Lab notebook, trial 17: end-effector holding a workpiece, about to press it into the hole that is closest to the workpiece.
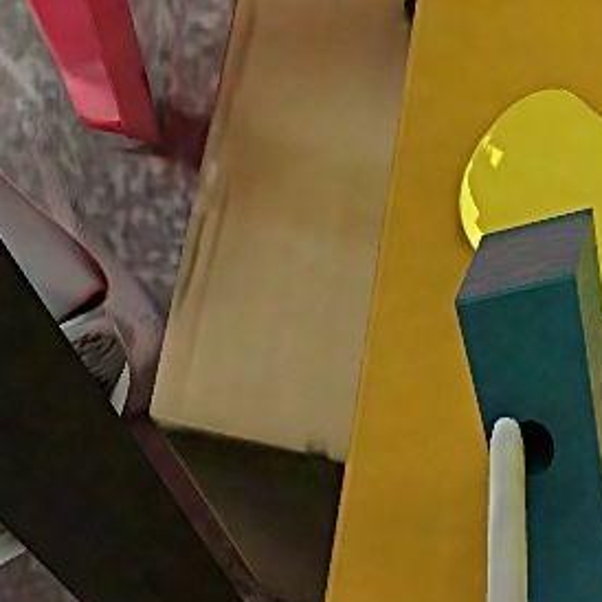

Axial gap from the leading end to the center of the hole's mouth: 6.4 mm
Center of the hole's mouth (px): (530, 448)
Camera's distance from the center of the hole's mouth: 17.4 cm
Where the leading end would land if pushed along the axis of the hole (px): (512, 407)
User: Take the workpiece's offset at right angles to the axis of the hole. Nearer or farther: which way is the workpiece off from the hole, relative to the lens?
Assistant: Nearer
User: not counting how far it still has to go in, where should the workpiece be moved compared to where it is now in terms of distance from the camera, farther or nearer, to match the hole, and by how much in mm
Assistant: farther, 4.0 mm
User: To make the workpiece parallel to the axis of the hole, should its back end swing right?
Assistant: No
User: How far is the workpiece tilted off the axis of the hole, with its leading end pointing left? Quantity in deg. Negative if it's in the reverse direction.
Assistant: 11
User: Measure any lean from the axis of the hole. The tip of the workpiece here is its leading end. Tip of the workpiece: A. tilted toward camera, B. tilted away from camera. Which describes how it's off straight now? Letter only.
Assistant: A
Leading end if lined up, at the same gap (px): (526, 468)
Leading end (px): (507, 426)
